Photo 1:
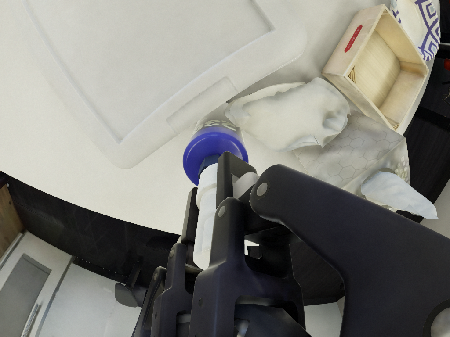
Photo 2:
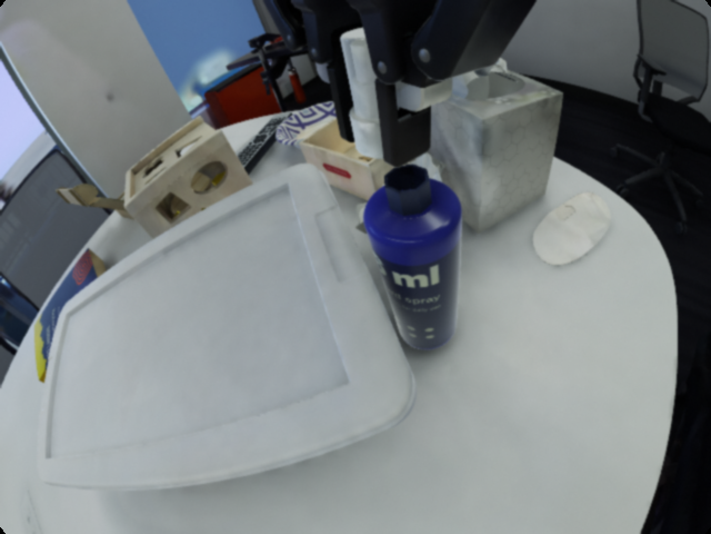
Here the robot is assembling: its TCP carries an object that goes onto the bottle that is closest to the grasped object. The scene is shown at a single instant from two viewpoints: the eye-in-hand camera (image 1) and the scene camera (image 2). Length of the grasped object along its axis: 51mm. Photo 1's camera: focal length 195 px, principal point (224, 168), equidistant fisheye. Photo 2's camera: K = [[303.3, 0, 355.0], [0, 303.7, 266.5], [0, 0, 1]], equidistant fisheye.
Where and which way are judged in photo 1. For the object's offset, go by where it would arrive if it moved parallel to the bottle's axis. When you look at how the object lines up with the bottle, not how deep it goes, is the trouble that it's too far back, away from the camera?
No
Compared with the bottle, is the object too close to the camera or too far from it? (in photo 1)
Too close
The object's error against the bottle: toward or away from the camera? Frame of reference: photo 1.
Toward
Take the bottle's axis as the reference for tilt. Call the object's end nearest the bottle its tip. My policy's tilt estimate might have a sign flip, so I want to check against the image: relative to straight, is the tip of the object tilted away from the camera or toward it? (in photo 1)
The tip is tilted toward the camera.
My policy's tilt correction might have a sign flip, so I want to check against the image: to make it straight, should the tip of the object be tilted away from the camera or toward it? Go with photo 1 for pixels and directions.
The tip should be tilted away from the camera.
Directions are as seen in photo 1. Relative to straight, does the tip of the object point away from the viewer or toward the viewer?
toward
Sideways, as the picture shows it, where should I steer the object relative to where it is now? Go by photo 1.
Further left
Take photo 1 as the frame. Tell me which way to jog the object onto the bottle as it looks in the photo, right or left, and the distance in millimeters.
Left, 5.7 millimeters
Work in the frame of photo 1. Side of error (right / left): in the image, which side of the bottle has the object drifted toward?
Right
